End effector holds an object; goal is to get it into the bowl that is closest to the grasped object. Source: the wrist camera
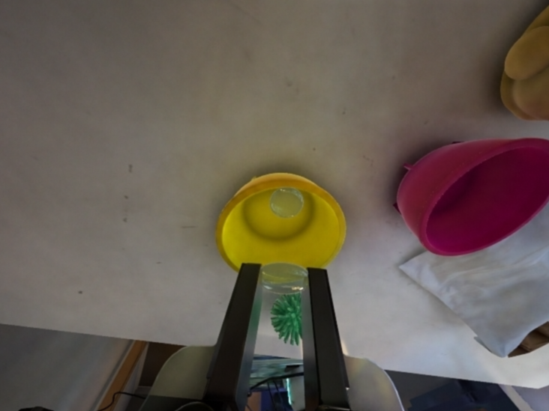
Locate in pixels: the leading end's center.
(283, 270)
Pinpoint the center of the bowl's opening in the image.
(282, 241)
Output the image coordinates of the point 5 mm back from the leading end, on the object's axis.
(283, 283)
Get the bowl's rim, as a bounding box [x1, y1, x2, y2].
[222, 187, 339, 280]
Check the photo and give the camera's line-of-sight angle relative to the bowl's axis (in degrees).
40 degrees
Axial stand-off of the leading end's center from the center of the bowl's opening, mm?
15.0 mm
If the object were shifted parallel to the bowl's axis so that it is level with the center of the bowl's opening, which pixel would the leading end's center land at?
(281, 245)
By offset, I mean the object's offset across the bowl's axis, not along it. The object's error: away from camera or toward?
Away from the camera.
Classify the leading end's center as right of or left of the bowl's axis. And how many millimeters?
Left, 0.7 mm
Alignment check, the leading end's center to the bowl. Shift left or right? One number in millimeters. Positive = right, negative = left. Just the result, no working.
0.7
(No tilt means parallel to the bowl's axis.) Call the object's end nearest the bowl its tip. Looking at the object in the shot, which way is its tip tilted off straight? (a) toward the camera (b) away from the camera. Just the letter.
a
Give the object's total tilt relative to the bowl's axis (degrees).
21 degrees
